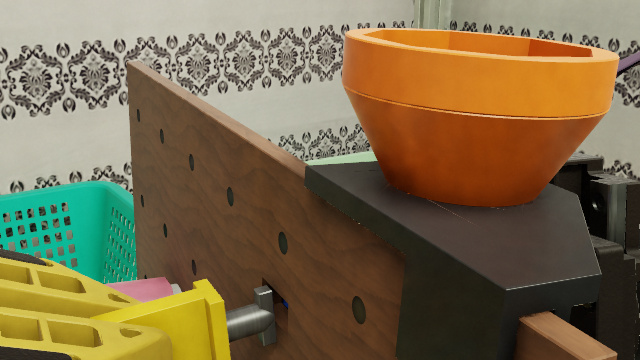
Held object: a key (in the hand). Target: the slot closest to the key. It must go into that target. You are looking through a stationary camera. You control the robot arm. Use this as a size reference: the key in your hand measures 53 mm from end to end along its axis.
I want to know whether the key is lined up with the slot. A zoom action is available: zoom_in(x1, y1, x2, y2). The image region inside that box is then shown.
zoom_in(150, 200, 310, 360)
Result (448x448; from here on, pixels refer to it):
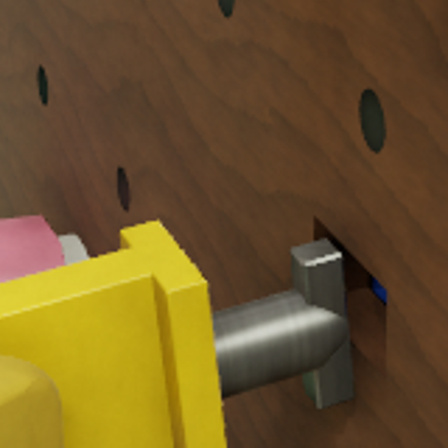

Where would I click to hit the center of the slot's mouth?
[349, 294]

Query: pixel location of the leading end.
[341, 318]

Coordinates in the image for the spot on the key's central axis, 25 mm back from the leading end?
[91, 393]

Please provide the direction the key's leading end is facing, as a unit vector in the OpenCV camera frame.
[0.89, -0.20, 0.40]

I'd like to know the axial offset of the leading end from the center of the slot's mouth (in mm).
1 mm

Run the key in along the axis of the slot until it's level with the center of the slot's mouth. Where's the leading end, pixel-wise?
[351, 316]

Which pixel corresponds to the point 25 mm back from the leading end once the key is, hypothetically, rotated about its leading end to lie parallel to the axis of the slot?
[89, 369]

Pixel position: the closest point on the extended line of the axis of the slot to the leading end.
[339, 296]

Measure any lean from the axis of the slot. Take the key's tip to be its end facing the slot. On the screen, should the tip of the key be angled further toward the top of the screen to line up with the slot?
No
